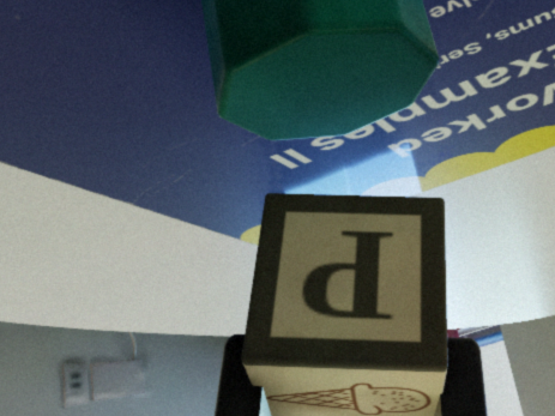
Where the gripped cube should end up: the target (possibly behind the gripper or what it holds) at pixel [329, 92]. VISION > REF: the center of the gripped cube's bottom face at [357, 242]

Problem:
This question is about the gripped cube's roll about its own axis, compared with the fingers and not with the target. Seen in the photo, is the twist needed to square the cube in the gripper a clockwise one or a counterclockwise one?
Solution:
It's a clockwise twist.
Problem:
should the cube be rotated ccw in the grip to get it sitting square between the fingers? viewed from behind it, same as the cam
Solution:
no
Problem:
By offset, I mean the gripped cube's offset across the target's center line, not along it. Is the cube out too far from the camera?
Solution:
Yes
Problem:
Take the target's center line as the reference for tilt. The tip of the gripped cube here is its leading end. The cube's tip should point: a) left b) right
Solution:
a
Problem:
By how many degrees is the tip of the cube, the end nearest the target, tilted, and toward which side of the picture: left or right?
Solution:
13° to the right
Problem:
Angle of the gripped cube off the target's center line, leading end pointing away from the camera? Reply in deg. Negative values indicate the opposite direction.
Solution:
+14
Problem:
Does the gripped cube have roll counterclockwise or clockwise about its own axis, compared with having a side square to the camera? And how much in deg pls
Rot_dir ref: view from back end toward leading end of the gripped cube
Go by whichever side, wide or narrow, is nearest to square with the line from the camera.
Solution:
3 degrees counterclockwise
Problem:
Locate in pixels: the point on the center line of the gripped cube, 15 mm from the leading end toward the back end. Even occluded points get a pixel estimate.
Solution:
[352, 320]
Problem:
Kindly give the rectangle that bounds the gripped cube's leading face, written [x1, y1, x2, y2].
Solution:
[265, 191, 444, 284]
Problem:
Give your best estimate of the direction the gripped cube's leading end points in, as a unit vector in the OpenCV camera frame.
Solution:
[0.04, -0.81, 0.58]
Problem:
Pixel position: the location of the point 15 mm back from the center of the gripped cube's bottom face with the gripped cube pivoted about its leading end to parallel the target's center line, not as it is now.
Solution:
[373, 325]
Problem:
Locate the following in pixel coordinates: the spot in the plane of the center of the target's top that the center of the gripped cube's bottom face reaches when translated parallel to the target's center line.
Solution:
[331, 113]
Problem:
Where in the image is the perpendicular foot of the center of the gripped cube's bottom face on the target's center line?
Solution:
[356, 226]
